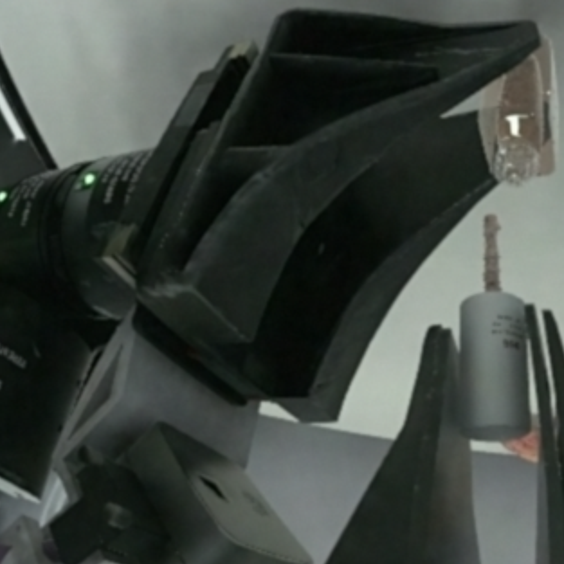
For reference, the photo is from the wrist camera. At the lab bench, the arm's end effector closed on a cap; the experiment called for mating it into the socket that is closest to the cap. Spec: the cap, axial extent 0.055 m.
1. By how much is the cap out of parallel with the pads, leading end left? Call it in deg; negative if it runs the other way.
-1
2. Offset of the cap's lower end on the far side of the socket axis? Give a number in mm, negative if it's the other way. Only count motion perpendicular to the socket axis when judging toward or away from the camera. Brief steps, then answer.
Leading end at (490, 215), socket at (515, 176)
Gap along the axis ≈ 15.3 mm
Pushed straight in, it lands at (495, 169)
Its miss has a component of 5.1 px toward the camera
Scale that way ≈ 2.54 px/mm
Offset = 5.1 / 2.54 = 2.0 mm
Answer: -2.0
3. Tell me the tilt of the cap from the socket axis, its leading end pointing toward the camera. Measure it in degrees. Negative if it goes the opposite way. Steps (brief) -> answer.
If it were straight, the cap would be seen about 52° from end-on
It's seen about 53° from end-on
Its rear end leans 53 - 52 = 1° away from the camera, so its leading end points toward the camera
Answer: 1
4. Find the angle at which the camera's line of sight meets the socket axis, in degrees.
48 deg
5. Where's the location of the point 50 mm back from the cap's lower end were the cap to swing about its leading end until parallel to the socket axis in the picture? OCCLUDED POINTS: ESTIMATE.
(471, 411)
